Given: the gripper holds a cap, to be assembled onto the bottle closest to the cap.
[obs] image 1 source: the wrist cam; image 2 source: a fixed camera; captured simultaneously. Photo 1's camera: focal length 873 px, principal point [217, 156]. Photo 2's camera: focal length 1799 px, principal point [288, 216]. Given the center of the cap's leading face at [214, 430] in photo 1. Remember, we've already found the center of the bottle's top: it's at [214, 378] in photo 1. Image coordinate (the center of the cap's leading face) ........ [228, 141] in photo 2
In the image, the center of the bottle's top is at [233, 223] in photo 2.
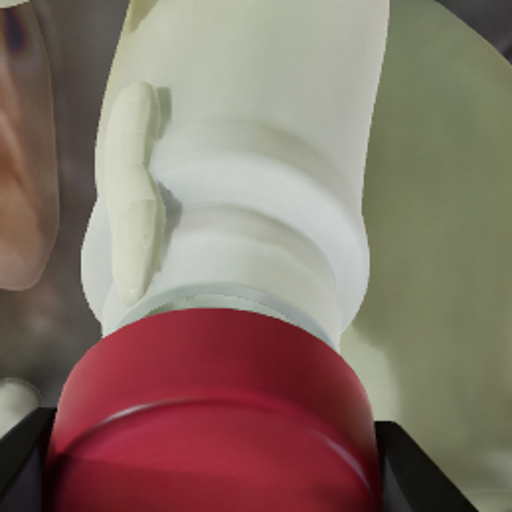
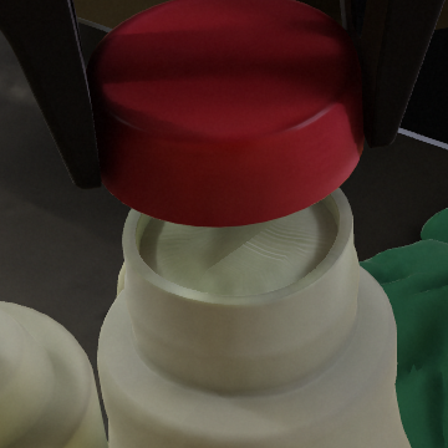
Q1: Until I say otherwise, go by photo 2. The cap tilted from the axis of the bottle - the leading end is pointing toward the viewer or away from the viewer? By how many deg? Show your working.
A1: Leading end at [228, 141]
10 mm back along its center line: [223, 83]
If it were straight, that would be at [223, 84]
The difference has a component of 1.6 px away from the viewer
At about 4.38 px/mm, that's 1.6 / 4.38 = 0.4 mm
Its tail end leans asin(0.4 / 10) = 2° that way, so its leading end points toward the viewer
Answer: Toward, 2°
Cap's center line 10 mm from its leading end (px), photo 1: [211, 498]
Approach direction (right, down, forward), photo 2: [0.04, 0.75, 0.65]
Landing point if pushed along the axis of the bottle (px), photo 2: [233, 207]
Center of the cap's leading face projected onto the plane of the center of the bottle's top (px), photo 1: [218, 359]
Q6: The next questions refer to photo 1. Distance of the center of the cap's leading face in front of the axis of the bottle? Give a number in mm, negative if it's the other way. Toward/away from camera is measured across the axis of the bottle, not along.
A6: 3.5
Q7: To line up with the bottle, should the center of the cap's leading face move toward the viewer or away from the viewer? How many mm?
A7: Away, 3.5 mm
